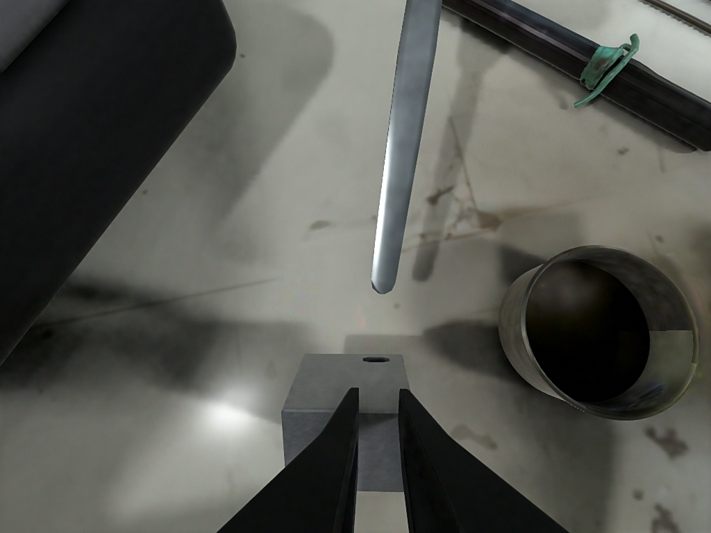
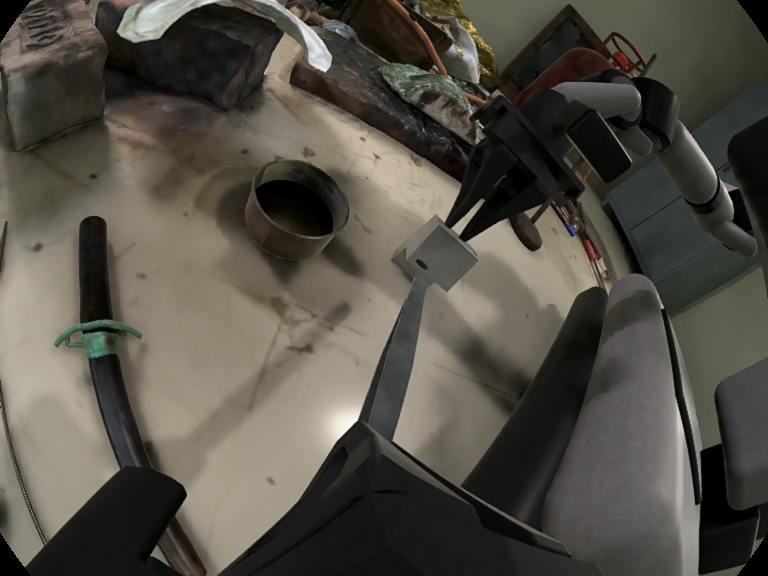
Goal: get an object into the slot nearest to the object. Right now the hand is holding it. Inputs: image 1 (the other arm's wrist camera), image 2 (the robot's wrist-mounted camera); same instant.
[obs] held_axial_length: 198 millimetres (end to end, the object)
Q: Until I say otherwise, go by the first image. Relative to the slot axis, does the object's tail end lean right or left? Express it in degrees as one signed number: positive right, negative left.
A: +8

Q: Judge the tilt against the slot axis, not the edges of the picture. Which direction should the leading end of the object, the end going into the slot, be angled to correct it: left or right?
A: right

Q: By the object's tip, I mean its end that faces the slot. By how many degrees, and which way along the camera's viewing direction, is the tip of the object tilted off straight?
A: 6° toward the camera

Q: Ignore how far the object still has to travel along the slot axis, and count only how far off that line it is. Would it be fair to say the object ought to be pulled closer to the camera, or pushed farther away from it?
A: pulled

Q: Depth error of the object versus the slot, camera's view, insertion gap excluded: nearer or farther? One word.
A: farther
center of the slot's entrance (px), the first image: [376, 359]
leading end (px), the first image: [381, 293]
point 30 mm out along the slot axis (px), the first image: [376, 299]
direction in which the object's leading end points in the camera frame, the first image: [-0.13, 0.98, 0.13]
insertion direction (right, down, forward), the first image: [0.01, 0.98, 0.22]
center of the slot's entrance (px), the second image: [422, 264]
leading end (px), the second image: [421, 279]
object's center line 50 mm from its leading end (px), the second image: [412, 310]
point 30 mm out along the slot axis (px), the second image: [424, 278]
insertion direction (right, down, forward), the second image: [0.06, -0.44, 0.90]
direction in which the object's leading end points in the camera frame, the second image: [0.22, -0.41, 0.88]
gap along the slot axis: 32.6 mm
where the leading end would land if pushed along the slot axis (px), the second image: [419, 263]
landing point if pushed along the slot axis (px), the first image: [380, 358]

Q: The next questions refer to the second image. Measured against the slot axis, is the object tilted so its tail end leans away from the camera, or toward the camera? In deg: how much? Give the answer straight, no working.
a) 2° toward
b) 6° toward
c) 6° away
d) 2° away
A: a

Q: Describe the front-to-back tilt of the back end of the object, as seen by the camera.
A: Leaning toward the camera
